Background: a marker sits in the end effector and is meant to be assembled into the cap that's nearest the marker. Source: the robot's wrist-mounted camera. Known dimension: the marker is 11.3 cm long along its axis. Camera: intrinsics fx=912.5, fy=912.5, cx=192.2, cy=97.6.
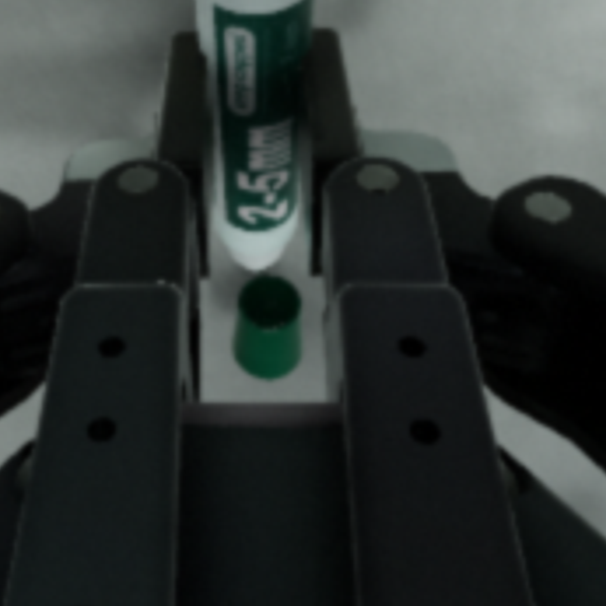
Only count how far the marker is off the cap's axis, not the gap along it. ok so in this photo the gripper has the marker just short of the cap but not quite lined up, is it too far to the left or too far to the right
too far to the left
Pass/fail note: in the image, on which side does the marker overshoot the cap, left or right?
Left
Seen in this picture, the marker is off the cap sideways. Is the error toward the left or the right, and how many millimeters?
Toward the left, 2.7 mm
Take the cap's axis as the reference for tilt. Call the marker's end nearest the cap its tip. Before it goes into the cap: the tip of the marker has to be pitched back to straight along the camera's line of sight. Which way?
Toward the lens
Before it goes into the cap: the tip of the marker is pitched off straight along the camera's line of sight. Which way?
Away from the lens
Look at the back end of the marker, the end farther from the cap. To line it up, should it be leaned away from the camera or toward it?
Away
